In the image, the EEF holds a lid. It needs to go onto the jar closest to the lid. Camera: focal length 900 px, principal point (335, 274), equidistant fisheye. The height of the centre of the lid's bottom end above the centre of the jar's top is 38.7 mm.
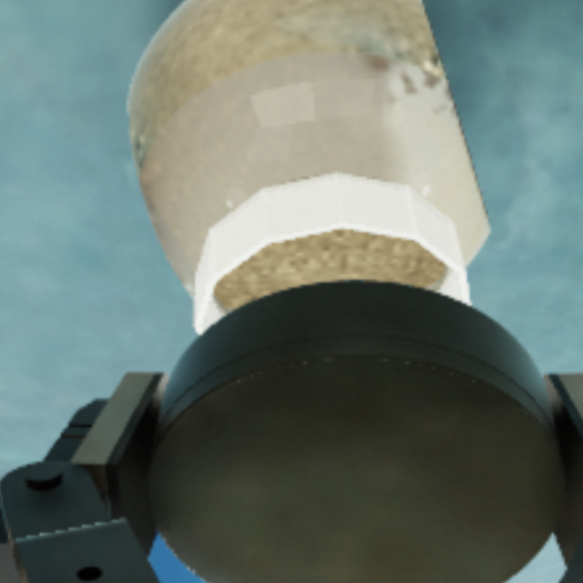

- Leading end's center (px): (355, 435)
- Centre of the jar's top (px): (335, 322)
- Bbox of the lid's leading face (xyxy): [162, 279, 550, 551]
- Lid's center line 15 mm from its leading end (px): (355, 504)
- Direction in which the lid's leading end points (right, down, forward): [0.02, -0.58, 0.81]
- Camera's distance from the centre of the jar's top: 18.8 cm
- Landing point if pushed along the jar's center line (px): (335, 264)
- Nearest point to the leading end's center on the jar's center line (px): (354, 486)
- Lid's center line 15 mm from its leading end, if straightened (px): (365, 516)

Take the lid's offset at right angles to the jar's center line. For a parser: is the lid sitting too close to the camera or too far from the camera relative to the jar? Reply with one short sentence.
It is too close to the camera.

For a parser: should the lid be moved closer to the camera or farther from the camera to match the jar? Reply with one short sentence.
It should be moved farther from the camera.

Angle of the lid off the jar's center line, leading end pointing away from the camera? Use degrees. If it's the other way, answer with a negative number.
13

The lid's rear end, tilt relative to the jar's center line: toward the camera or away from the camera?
Toward

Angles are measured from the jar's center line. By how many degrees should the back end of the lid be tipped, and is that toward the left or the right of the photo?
5°, toward the right.

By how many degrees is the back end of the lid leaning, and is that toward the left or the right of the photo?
5°, toward the left.

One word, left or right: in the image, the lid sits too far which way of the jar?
right

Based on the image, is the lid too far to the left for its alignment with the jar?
No
